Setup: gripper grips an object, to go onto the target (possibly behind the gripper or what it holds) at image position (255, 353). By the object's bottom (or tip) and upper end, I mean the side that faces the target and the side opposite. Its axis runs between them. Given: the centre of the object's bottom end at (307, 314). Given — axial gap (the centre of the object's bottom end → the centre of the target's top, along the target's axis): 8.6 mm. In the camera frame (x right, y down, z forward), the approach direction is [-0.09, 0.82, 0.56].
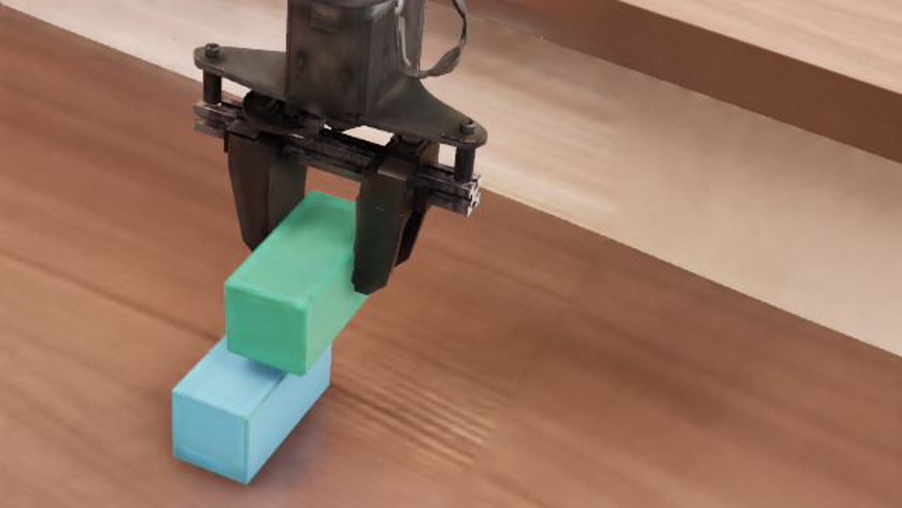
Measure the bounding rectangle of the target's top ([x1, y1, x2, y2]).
[169, 294, 335, 419]
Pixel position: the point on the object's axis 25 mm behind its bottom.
(308, 254)
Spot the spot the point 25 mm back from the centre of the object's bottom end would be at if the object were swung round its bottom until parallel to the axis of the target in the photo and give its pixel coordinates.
(310, 253)
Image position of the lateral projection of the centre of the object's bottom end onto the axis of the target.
(255, 333)
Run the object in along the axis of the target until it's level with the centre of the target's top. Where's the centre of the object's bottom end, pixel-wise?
(306, 334)
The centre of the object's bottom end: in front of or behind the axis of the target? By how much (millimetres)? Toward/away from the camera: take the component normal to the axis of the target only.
Behind, 11.5 mm
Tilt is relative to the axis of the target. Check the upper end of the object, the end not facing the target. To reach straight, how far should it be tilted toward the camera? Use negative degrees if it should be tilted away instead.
-2°
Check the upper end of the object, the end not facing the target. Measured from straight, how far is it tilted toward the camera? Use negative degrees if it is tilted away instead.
2°
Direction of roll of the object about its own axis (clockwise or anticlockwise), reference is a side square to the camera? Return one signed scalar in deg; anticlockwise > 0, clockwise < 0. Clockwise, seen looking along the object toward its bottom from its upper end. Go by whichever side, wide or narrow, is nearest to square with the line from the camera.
-27
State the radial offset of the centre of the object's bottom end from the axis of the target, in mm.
20.5 mm
